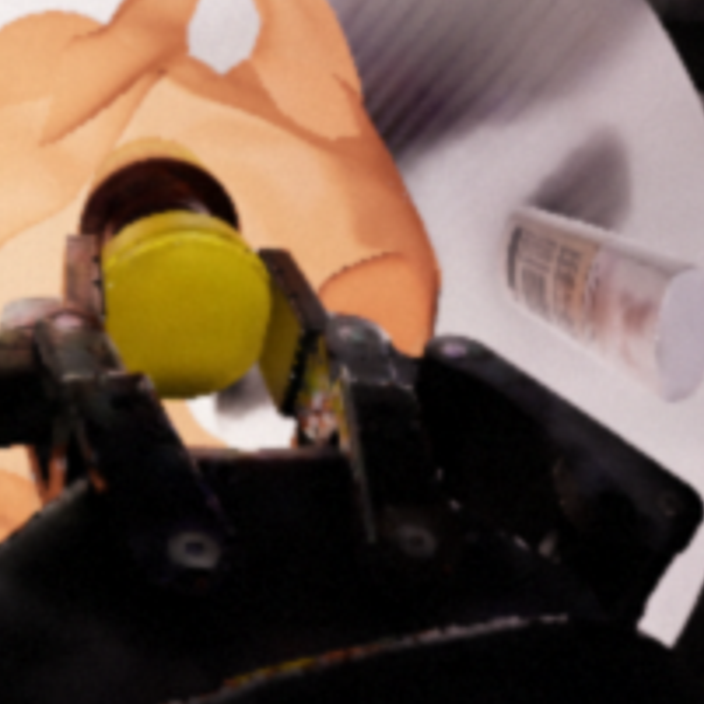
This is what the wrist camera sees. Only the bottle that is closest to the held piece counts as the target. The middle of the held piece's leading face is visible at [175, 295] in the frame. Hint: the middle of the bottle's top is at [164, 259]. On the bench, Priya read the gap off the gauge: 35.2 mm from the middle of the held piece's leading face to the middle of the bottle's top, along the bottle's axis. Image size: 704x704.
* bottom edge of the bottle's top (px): [162, 316]
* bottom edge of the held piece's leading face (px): [169, 371]
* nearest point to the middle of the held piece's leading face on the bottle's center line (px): [171, 296]
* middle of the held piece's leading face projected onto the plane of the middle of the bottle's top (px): [166, 259]
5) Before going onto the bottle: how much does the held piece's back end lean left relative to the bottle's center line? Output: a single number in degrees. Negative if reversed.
-4
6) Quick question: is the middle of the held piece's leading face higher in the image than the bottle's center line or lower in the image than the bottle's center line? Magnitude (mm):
higher, 0.1 mm
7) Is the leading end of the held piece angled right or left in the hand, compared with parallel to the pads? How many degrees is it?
0°
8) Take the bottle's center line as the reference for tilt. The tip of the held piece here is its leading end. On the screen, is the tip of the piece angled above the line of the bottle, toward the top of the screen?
Yes
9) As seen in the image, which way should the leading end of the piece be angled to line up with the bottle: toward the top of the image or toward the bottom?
bottom
